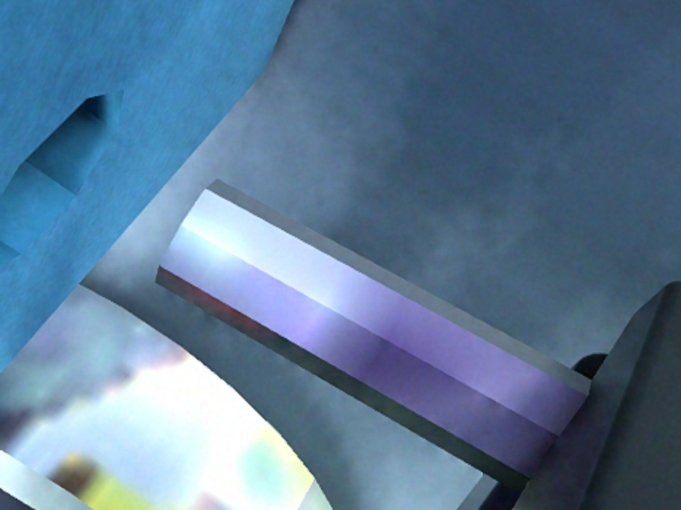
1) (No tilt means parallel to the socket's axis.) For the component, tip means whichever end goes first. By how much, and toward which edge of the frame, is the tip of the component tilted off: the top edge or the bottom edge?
6° toward the bottom edge
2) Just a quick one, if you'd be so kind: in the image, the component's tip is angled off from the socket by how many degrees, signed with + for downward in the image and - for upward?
+6°
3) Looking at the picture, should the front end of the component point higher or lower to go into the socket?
higher
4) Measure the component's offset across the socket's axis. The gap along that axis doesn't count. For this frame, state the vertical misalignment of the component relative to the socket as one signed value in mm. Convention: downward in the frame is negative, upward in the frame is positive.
+2 mm
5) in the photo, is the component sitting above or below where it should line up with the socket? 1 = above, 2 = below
1
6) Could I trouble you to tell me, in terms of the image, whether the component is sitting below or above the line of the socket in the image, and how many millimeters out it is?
Above, 2 mm
